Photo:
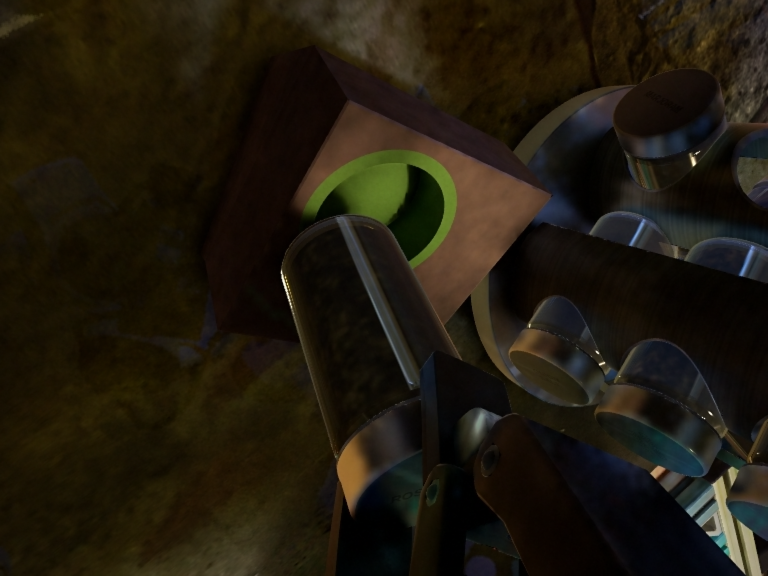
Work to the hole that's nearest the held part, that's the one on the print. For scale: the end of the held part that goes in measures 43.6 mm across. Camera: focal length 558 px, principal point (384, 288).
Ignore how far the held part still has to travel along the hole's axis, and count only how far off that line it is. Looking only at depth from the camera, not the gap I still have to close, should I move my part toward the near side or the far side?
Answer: Toward the near side.

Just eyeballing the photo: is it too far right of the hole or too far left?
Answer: It's too far left.

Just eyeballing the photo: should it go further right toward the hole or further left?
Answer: It should go further right.

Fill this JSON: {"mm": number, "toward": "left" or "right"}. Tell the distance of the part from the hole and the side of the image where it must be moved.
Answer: {"mm": 19, "toward": "right"}
